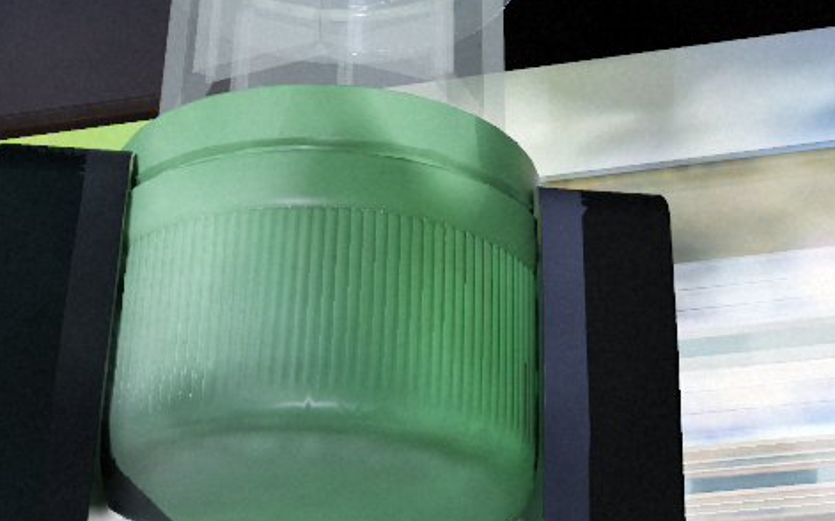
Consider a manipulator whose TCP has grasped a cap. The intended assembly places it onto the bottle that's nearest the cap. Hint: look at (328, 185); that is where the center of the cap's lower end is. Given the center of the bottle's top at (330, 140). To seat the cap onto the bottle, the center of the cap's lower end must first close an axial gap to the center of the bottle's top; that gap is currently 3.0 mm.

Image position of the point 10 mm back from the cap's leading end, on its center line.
(321, 345)
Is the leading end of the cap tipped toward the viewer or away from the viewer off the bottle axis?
Toward
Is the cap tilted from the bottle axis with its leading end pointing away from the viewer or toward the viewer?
Toward
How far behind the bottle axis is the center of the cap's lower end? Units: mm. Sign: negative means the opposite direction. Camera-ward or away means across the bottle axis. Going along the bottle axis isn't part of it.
+0.2
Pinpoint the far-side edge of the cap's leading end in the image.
(324, 271)
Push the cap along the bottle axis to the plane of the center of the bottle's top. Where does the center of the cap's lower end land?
(330, 142)
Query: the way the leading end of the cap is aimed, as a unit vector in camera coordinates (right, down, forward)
[0.01, -0.85, 0.53]
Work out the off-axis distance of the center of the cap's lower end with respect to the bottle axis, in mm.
0.2
